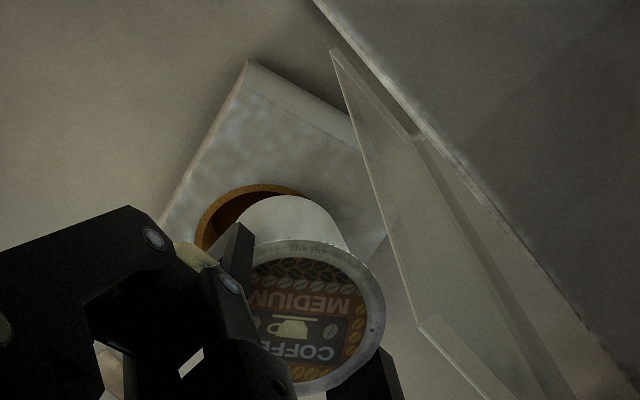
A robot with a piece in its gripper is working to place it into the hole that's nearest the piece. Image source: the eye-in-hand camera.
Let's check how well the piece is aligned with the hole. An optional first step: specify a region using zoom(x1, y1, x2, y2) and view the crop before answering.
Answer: zoom(130, 110, 390, 370)
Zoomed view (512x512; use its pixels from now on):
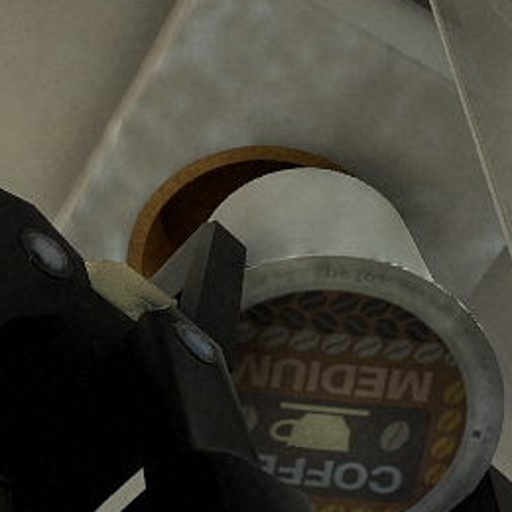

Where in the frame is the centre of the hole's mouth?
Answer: (265, 272)

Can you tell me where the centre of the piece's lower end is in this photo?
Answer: (304, 265)

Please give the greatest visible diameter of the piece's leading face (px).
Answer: 219 px

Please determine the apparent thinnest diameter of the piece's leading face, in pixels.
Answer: 192 px

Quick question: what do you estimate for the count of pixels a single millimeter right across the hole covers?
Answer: 5.7

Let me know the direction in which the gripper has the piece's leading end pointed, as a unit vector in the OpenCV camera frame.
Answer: [-0.10, -0.41, 0.91]

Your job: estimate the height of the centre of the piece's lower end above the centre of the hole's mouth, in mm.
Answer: 9 mm

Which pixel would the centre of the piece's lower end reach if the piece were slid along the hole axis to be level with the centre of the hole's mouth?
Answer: (304, 240)

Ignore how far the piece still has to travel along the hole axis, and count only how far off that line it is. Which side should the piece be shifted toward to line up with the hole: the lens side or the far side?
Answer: the far side

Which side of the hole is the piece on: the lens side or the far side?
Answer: the lens side

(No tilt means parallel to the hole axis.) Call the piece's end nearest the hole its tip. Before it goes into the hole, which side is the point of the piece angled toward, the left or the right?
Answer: It's angled toward the left.

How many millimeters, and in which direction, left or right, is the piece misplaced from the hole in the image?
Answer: 7 mm, right

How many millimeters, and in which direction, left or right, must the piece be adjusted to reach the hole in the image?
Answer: 7 mm, left
